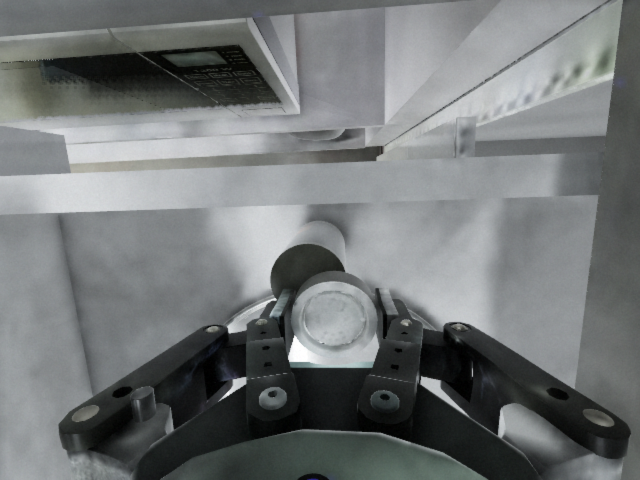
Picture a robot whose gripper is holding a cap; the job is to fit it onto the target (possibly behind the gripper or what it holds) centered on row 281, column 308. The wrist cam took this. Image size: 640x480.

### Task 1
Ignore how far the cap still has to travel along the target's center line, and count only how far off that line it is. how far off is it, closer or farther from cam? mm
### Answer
farther, 9 mm

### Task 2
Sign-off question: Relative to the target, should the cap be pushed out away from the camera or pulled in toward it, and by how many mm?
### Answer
In toward the camera, 9 mm

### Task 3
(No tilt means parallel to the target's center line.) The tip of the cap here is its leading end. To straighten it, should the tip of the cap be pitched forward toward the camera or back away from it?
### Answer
The tip should be pitched back away from the camera.

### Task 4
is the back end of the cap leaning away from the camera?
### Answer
yes

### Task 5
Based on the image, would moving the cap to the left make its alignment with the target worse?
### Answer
No

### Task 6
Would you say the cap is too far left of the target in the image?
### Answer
No
